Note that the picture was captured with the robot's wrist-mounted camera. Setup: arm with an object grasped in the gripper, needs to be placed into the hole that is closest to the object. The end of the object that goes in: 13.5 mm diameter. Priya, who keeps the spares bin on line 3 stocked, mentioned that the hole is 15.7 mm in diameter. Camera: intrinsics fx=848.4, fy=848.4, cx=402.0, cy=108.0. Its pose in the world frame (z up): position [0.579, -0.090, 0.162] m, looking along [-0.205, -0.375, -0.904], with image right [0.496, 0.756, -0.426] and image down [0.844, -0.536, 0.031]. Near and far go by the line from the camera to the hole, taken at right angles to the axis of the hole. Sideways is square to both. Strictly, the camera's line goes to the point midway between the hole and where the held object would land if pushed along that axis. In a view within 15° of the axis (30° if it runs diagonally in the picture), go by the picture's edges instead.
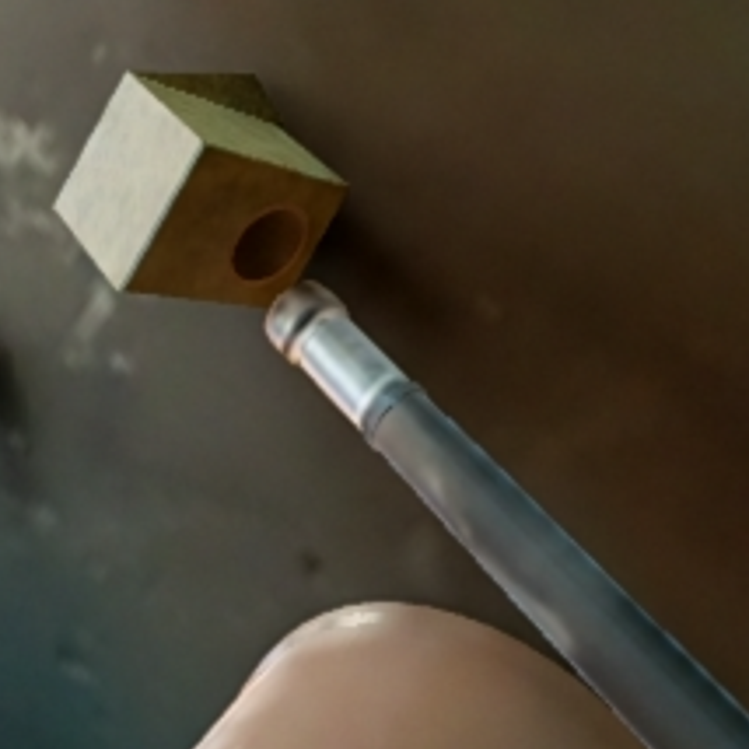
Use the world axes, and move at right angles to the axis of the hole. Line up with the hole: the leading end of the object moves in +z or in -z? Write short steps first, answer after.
Move right ≈ 4.9 mm, along [-0.28, 0.80, -0.53]
Move away from the camera ≈ -5.6 mm, along [0.51, -0.34, -0.79]
z: 4.9 × -0.53 + -5.6 × -0.79 = 1.8 mm
Answer: +z
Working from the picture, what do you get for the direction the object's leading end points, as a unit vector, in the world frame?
[-0.82, -0.49, -0.31]
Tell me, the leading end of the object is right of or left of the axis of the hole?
Left
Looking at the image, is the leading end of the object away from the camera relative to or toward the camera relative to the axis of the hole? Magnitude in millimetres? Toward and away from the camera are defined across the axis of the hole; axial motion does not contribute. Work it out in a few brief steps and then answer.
Leading end at (291,307), hole at (268,245)
Gap along the axis ≈ 9.9 mm
Pushed straight in, it lands at (263,277)
Its miss has a component of 18.9 px away from the camera
Scale that way ≈ 3.34 px/mm
Offset = 18.9 / 3.34 = 5.7 mm
Answer: 5.7 mm away
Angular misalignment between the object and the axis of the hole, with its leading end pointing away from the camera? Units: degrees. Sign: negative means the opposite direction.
-1
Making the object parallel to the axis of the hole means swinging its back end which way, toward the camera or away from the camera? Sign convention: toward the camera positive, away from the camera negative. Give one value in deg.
1
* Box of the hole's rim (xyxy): [232, 209, 303, 281]
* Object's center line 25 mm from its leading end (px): (375,394)
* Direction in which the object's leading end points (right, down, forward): [-0.64, -0.44, 0.63]
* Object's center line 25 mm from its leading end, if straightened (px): (375,393)
